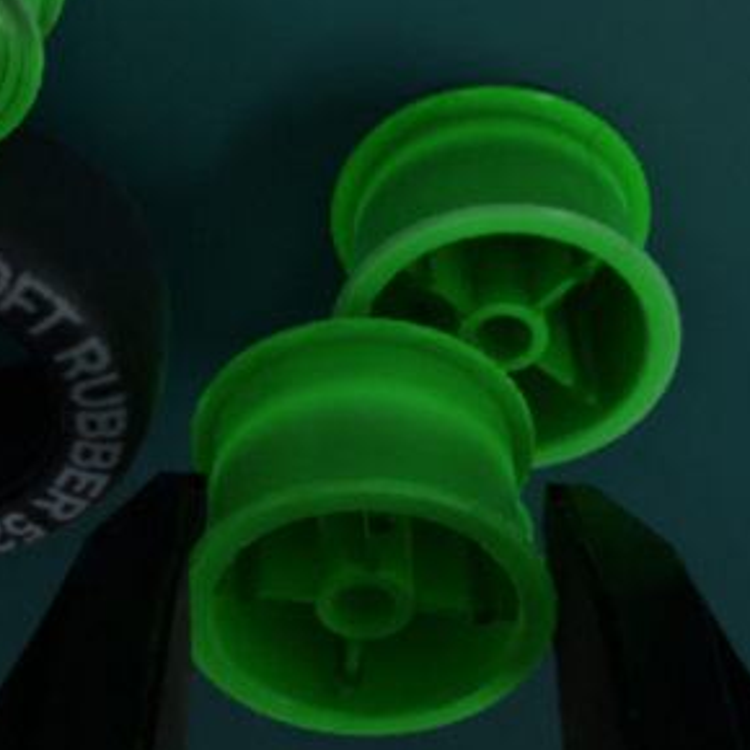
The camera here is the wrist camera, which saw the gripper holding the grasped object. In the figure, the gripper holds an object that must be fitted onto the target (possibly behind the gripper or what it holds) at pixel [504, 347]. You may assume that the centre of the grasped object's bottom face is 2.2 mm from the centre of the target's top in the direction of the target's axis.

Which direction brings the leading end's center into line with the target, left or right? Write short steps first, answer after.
Leading end at [361, 441], target at [504, 347]
Gap along the axis ≈ 2.2 mm
Pushed straight on, it lands at [361, 425]
Its miss has a component of 146.8 px left
Scale that way ≈ 10.19 px/mm
Offset = 146.8 / 10.19 = 14.4 mm
So: Right
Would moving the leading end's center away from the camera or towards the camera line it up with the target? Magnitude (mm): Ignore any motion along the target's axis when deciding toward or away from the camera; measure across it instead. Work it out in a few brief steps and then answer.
Leading end at [361, 441], target at [504, 347]
Gap along the axis ≈ 2.2 mm
Pushed straight on, it lands at [361, 425]
Its miss has a component of 72.4 px away from the camera
Scale that way ≈ 7.59 px/mm
Offset = 72.4 / 7.59 = 9.5 mm
So: Towards, 9.5 mm
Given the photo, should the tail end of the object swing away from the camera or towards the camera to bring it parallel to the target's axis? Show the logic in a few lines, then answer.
Leading end at [361, 441]
20 mm back along its center line: [364, 614]
If it were straight, that would be at [363, 609]
The difference has a component of 5.0 px away from the camera
At about 7.72 px/mm, that's 5.0 / 7.72 = 0.6 mm
Its tail end leans asin(0.6 / 20) = 2° that way, so its leading end points towards the camera
So: Towards
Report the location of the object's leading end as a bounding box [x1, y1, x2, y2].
[191, 314, 533, 556]
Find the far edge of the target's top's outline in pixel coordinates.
[508, 475]
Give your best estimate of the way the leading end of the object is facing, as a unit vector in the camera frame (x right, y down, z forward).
[0.03, -0.51, 0.86]
